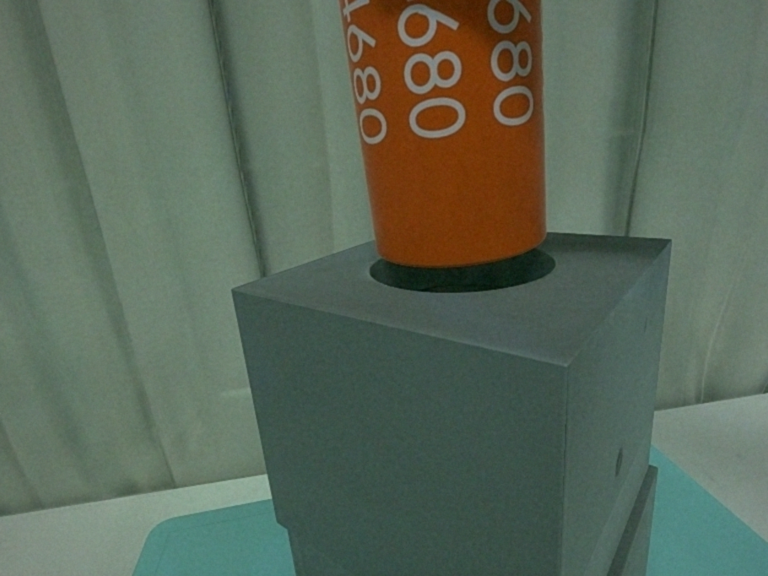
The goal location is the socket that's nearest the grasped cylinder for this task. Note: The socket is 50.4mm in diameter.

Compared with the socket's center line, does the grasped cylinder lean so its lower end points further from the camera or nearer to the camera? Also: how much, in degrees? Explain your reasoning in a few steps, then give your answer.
If it were straight, the grasped cylinder would be seen about 77° from end-on
It's seen about 74° from end-on
Its upper end leans 77 - 74 = 3° nearer to the camera, so its lower end points further from the camera
Final answer: further, 3°
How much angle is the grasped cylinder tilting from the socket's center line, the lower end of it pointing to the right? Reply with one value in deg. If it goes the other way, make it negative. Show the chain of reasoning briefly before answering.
Lower end at (458,240)
50 mm back along its center line: (441,40)
If it were straight, that would be at (451,40)
The difference has a component of 9.7 px to the left
At about 4.18 px/mm, that's 9.7 / 4.18 = 2.3 mm
Its upper end leans asin(2.3 / 50) = 3° that way, so its lower end points to the right
Final answer: 3
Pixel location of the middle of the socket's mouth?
(459,263)
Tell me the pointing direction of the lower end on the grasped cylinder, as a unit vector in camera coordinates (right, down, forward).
[0.14, 0.93, 0.35]
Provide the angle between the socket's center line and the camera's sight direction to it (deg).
75°
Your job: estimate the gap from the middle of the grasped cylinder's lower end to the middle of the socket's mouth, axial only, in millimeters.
6.5 mm
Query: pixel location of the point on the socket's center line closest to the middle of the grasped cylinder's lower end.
(458,240)
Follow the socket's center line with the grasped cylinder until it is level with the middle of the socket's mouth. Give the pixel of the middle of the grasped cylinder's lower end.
(459,262)
